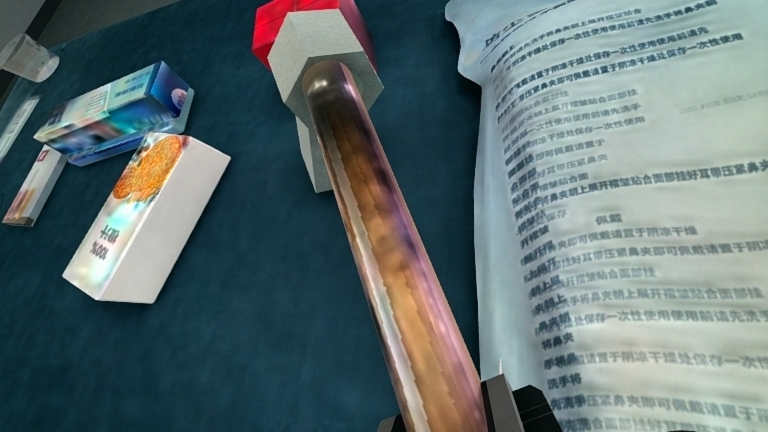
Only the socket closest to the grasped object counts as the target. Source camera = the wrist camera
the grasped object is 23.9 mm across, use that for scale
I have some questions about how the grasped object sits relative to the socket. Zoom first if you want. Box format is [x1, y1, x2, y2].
[160, 0, 430, 270]
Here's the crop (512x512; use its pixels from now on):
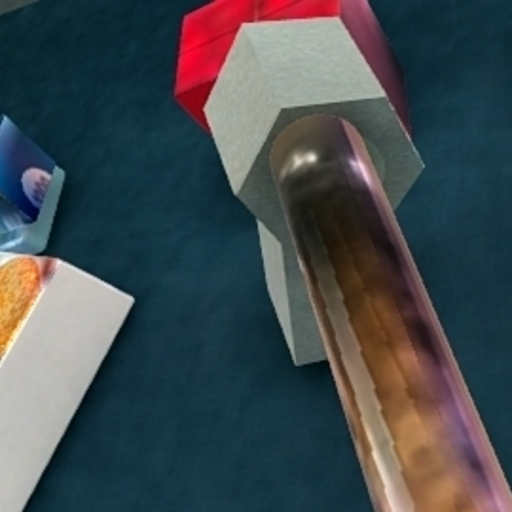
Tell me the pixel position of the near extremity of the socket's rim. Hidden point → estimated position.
x=313, y=138
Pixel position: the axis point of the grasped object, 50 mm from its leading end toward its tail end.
x=369, y=300
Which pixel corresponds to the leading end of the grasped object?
x=316, y=154
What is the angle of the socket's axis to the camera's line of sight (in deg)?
40°
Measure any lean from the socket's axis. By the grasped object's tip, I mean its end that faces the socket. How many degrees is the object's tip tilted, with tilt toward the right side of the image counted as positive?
4°
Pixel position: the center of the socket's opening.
x=334, y=180
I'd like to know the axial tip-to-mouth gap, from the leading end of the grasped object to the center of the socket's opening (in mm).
2.1 mm
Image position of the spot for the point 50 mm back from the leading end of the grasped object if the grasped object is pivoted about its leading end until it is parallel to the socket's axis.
x=383, y=293
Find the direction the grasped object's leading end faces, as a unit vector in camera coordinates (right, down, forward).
[-0.30, -0.81, 0.51]
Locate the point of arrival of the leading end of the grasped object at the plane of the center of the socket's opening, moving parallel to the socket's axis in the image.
x=314, y=149
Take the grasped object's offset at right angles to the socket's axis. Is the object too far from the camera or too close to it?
Too close to the camera, by 11.5 mm.
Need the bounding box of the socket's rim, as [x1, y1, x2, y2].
[281, 132, 384, 224]
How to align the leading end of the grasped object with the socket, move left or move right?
right
